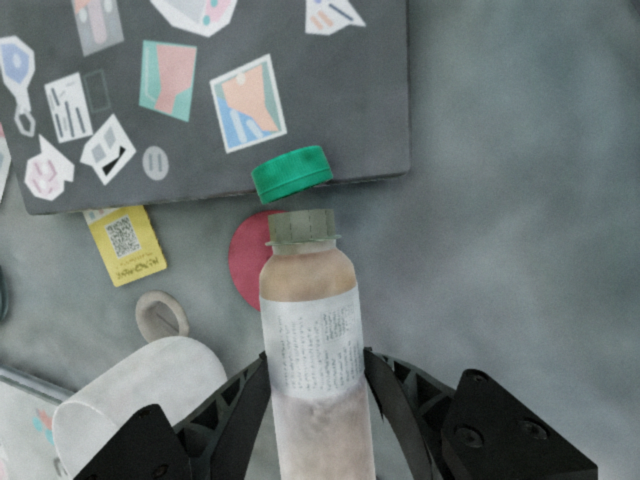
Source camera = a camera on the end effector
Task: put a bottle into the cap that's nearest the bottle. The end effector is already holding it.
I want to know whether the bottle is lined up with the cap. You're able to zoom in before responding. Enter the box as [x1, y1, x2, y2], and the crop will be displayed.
[150, 60, 510, 420]
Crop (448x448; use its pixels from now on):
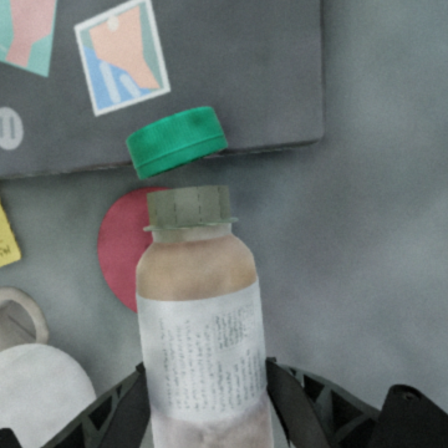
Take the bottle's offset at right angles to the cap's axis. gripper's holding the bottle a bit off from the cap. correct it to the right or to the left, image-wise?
to the right
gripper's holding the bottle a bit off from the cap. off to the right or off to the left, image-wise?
to the left
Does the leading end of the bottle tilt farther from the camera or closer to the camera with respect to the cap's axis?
farther
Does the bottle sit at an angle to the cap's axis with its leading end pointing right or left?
right
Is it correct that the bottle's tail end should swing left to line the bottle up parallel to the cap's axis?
no
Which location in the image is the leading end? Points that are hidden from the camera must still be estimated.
[187, 189]
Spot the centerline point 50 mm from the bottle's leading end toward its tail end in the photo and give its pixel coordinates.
[200, 303]
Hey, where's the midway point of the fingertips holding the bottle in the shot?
[207, 361]
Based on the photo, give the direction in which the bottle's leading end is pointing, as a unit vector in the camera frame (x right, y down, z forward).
[-0.10, -0.99, -0.07]
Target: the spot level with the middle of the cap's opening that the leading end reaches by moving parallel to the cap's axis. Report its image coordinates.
[178, 165]
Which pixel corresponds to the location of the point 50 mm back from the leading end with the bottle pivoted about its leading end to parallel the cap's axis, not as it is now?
[227, 291]
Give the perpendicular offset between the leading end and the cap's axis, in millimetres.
5 mm
